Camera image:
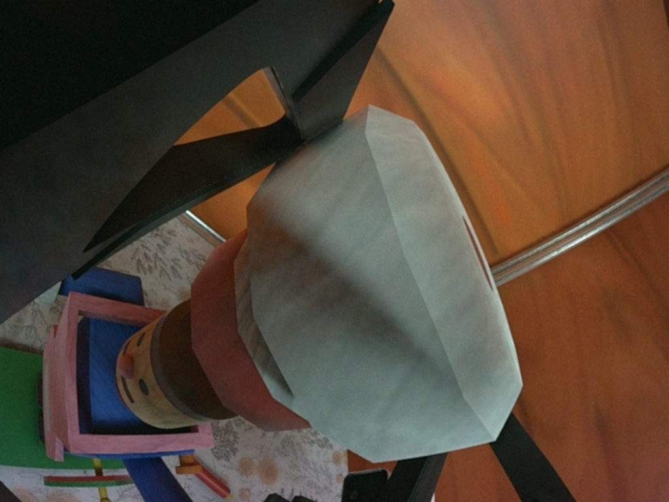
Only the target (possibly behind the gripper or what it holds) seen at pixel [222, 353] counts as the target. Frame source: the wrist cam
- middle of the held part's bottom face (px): (271, 332)
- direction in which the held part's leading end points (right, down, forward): [-0.82, 0.38, 0.42]
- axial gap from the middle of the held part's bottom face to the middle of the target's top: 29.2 mm
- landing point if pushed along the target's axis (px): (212, 357)
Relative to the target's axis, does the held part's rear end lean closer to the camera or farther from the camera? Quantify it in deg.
1° closer
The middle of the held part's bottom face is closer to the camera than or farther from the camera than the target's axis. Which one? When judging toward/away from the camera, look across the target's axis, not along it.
closer
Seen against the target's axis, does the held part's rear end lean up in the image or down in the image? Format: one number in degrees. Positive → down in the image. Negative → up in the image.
+3
